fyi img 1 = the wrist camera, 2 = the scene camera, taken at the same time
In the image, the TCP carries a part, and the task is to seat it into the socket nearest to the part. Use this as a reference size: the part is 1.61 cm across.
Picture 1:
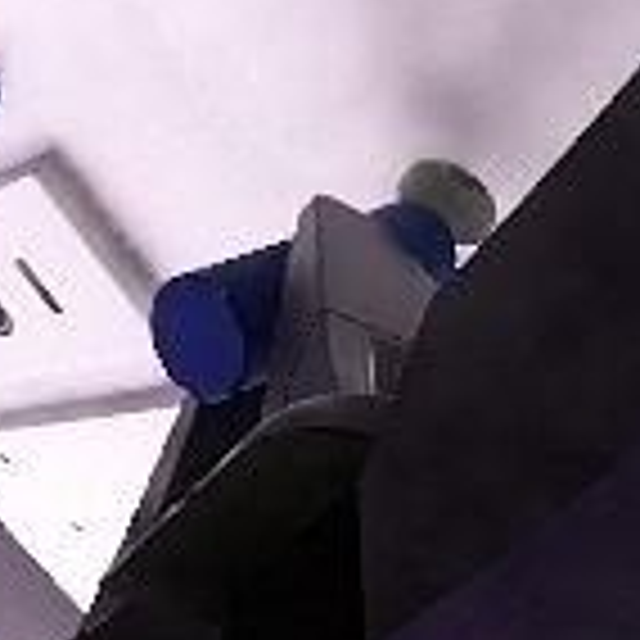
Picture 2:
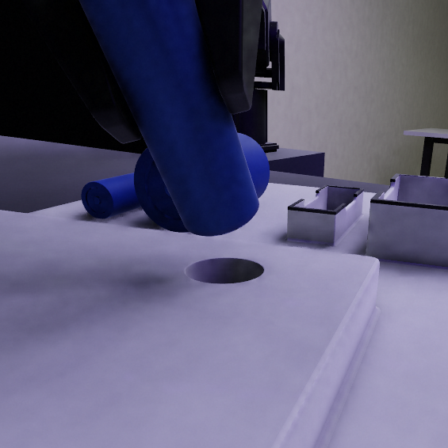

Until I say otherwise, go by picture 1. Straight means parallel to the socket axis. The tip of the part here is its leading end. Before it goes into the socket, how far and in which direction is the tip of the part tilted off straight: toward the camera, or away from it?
18.3° away from the camera
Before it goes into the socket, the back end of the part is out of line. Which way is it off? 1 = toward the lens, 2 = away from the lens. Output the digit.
1
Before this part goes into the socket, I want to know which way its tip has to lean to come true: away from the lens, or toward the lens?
Toward the lens
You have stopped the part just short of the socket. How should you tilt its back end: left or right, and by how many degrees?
Right, 18.1°
